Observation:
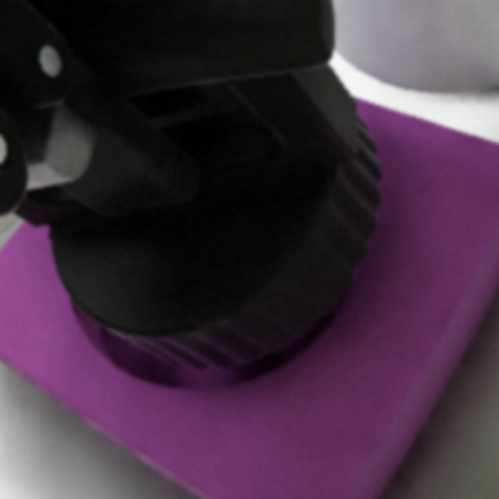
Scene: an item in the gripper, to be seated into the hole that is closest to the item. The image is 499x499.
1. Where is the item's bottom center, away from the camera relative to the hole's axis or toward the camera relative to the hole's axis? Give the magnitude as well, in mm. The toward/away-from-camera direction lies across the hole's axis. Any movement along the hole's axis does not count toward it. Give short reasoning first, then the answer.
Bottom at [235, 218], hole at [211, 245]
Gap along the axis ≈ 10.0 mm
Pushed straight in, it lands at [246, 240]
Its miss has a component of 11.9 px toward the camera
Scale that way ≈ 3.67 px/mm
Offset = 11.9 / 3.67 = 3.2 mm
Final answer: Toward, 3.2 mm
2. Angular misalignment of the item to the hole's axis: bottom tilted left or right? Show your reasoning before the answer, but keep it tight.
Bottom at [235, 218]
10 mm back along its center line: [211, 198]
If it were straight, that would be at [223, 194]
The difference has a component of 12.4 px left
At about 4.83 px/mm, that's 12.4 / 4.83 = 2.6 mm
Its tail end leans asin(2.6 / 10) = 15° that way, so its bottom points right
Final answer: Right
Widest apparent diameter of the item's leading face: 320 px
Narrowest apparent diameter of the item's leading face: 240 px
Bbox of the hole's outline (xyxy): [68, 121, 364, 389]
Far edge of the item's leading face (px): [184, 119]
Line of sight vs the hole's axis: 33°
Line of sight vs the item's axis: 41°
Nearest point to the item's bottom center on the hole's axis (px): [198, 223]
